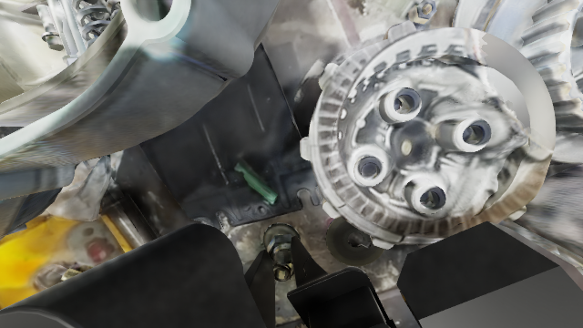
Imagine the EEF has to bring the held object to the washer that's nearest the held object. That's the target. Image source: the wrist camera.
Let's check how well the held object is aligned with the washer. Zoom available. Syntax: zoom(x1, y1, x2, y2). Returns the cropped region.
zoom(240, 190, 340, 290)
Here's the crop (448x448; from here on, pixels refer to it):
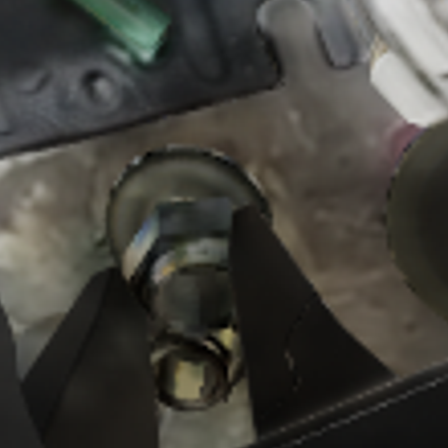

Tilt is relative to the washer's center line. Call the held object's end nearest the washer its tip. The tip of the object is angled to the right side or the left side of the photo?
It is angled to the left side.

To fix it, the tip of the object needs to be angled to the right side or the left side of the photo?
It needs to be angled to the right side.

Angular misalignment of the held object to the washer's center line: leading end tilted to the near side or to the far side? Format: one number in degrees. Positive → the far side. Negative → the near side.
-11

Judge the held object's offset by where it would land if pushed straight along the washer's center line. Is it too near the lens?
Yes
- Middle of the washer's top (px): x=187, y=230
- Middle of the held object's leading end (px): x=195, y=248
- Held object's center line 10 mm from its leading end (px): x=199, y=297
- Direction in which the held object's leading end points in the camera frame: [-0.10, -0.42, 0.90]
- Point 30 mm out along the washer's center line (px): x=151, y=345
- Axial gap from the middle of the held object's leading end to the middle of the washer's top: 6.3 mm
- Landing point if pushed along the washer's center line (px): x=201, y=227
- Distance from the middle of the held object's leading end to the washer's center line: 2.5 mm
